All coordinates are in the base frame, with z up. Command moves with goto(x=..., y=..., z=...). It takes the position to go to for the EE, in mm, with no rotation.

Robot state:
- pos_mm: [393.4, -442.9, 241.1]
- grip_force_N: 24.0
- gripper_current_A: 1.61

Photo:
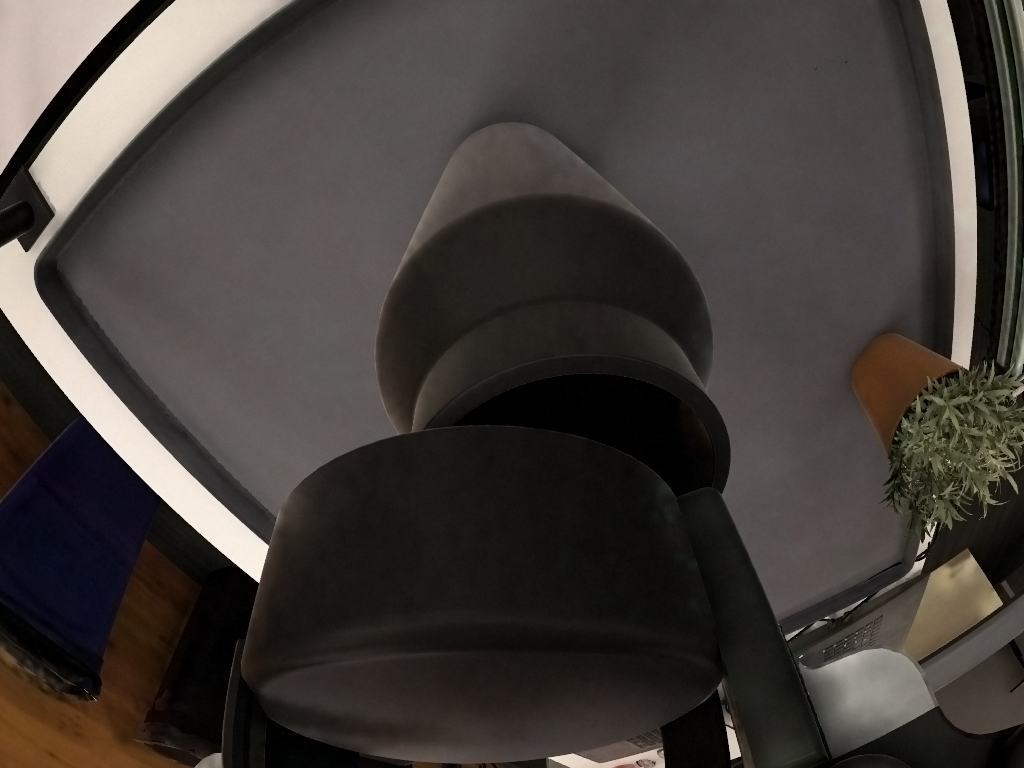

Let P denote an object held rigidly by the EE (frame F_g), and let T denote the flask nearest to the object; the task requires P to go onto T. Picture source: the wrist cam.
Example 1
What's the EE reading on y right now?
-442.9 mm
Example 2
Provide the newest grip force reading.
24.0 N
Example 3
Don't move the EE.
goto(x=393.4, y=-442.9, z=241.1)
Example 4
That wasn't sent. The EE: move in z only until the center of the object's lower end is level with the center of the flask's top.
goto(x=393.4, y=-442.9, z=231.5)
